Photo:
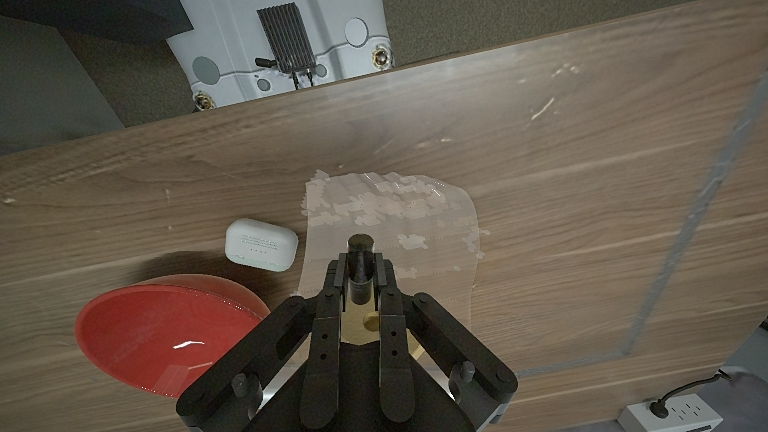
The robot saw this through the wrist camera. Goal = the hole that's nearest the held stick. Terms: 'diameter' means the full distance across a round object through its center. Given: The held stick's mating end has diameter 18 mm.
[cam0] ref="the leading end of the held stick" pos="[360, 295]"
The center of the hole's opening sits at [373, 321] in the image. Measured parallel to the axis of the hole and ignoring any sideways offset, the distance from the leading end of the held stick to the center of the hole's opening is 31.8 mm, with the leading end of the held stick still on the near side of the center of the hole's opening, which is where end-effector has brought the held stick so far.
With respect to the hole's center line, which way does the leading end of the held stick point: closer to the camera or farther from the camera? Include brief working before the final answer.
If it were straight, the held stick would be seen about 43° from end-on
It's seen about 34° from end-on
Its rear end leans 43 - 34 = 9° closer to the camera, so its leading end points farther from the camera
Answer: farther
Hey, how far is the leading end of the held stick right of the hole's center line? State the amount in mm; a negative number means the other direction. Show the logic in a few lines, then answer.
Leading end at [360, 295], hole at [373, 321]
Gap along the axis ≈ 31.8 mm
Pushed straight in, it lands at [359, 321]
Its miss has a component of 14.0 px left
Scale that way ≈ 1.11 px/mm
Offset = 14.0 / 1.11 = 12.6 mm
Answer: -12.6
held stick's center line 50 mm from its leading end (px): [360, 253]
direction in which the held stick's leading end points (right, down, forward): [-0.06, 0.80, 0.59]
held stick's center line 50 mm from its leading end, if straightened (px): [362, 246]
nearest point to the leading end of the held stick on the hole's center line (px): [375, 296]
